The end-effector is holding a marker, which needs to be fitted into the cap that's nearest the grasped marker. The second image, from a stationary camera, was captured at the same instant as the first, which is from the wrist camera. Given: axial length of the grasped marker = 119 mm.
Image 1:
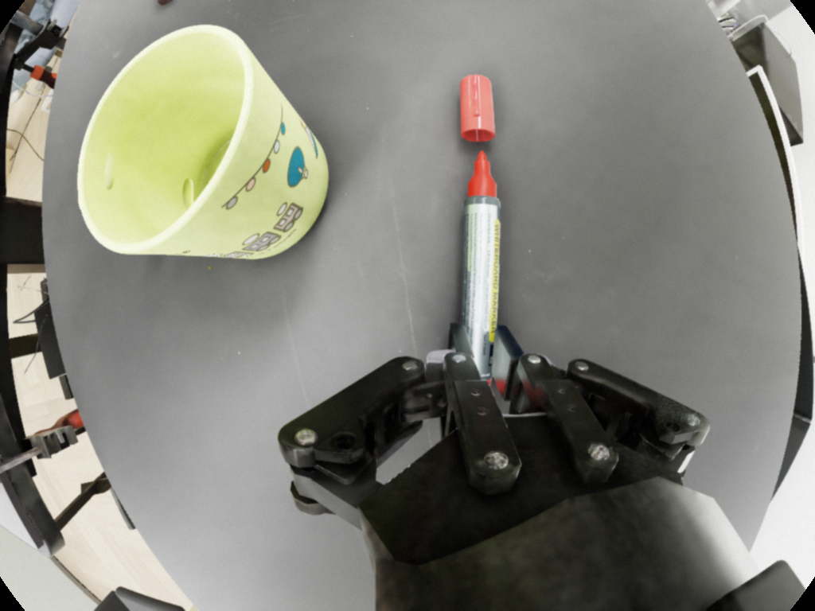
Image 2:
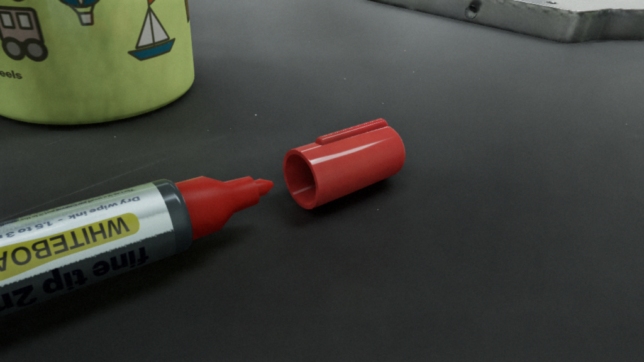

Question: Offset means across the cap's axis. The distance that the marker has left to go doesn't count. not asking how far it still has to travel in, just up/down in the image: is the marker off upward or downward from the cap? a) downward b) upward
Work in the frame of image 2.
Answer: b
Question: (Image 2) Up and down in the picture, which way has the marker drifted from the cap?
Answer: Up
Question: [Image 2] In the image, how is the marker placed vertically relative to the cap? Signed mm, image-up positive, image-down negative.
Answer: +1 mm
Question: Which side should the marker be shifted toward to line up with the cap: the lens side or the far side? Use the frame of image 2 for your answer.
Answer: the far side
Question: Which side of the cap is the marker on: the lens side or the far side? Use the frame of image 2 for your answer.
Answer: the lens side
